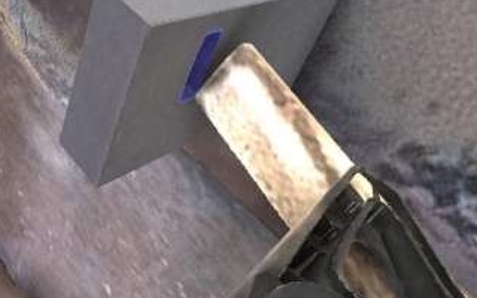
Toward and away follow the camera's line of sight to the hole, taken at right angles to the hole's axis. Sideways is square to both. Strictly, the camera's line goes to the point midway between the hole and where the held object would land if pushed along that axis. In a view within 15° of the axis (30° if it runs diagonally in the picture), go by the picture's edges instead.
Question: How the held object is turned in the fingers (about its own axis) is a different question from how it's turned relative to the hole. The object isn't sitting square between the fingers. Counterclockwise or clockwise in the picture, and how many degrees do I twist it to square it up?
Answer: Counterclockwise, 7°
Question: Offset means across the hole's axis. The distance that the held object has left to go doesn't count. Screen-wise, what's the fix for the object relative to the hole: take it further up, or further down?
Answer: Take it further down on the screen.
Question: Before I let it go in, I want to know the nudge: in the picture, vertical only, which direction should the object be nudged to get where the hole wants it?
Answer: Down
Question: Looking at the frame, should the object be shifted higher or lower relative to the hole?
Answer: Lower
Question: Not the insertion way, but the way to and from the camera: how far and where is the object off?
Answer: 4.5 mm too far from the camera
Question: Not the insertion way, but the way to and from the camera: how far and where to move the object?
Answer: 4.5 mm closer to the camera
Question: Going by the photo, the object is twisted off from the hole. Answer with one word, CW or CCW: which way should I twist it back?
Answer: CCW
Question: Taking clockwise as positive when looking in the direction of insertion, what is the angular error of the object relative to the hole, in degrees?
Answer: 18°
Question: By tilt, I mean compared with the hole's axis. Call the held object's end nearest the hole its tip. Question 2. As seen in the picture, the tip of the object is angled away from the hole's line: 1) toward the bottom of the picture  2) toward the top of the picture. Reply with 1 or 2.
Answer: 2
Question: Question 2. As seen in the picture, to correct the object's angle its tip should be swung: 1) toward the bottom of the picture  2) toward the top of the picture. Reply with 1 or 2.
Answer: 1
